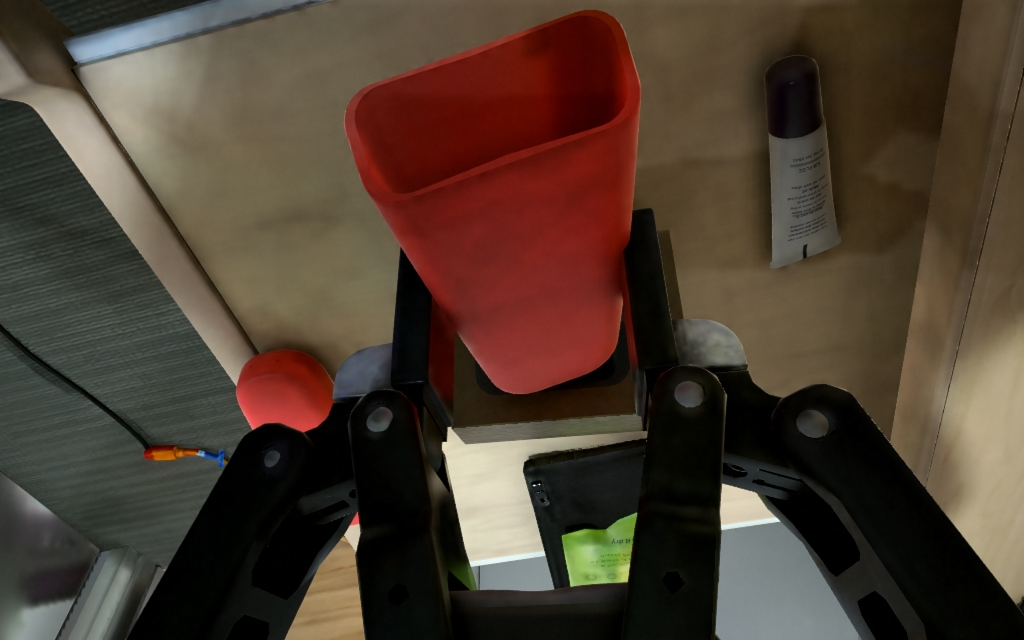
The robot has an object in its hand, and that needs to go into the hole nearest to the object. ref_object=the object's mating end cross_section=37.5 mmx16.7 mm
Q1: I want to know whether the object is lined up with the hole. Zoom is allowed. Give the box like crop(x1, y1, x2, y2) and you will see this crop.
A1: crop(280, 0, 850, 570)
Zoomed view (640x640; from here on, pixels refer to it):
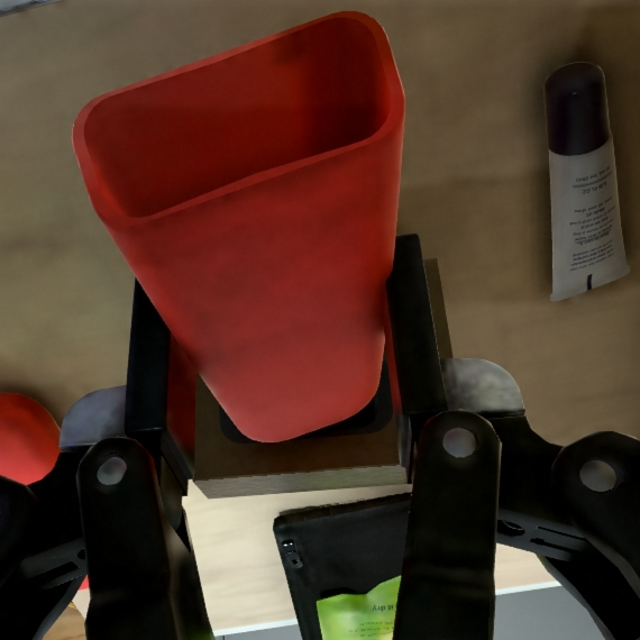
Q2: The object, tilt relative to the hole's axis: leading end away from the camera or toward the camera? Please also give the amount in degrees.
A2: toward, 3°
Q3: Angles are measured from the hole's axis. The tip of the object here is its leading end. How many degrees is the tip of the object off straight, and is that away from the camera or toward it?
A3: 3°, toward the camera
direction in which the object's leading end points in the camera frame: [0.14, 0.40, 0.91]
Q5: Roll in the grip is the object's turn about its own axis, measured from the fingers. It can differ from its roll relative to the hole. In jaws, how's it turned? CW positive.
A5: -16°
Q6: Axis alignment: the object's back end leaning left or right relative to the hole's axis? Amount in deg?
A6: left, 2°
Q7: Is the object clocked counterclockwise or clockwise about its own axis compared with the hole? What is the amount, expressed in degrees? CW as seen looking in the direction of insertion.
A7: counterclockwise, 15°
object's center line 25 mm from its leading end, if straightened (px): (304, 374)
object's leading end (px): (307, 406)
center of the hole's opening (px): (306, 399)
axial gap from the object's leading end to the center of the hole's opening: 4.5 mm
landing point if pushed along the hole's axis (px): (308, 411)
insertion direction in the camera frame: [0.09, 0.35, 0.93]
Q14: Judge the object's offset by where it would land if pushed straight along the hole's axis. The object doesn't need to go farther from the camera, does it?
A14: Yes, it does.
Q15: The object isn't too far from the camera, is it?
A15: No, it isn't.
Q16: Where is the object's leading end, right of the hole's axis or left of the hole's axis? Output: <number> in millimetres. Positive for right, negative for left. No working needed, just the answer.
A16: 0.2
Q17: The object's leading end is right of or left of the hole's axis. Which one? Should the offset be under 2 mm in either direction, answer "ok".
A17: ok
